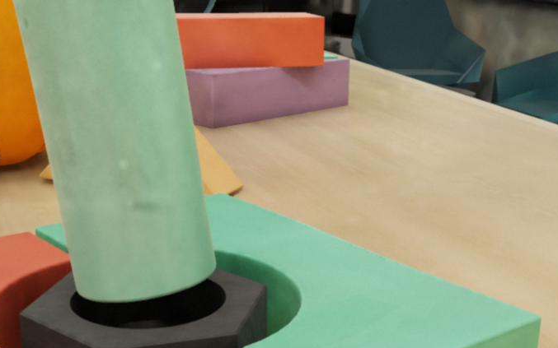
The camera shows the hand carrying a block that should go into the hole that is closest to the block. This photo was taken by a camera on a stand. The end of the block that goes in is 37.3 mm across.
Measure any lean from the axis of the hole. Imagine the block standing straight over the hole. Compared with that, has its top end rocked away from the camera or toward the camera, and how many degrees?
Away from the camera, 4 degrees.

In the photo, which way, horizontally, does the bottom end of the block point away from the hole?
Right

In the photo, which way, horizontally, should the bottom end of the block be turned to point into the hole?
Left
